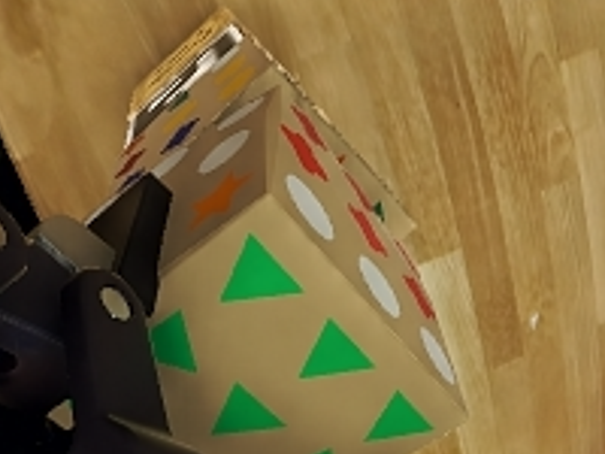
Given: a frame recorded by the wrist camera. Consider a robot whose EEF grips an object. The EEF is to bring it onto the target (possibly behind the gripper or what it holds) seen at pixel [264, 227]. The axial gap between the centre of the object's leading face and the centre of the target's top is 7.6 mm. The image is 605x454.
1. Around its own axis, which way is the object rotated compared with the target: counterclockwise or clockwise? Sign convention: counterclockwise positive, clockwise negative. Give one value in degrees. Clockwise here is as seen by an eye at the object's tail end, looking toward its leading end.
-5.4
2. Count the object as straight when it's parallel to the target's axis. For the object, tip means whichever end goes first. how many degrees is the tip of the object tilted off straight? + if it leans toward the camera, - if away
+4.4°
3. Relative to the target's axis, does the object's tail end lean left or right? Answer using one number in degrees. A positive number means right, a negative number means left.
-8.3
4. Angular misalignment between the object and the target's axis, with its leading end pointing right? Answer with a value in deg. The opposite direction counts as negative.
8.3
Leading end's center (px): (250, 243)
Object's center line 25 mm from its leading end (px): (249, 305)
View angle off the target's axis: 23.7°
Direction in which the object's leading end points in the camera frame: [0.06, -0.43, 0.90]
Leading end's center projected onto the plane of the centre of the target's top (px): (246, 230)
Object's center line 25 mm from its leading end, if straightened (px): (264, 293)
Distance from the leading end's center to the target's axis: 4.3 mm
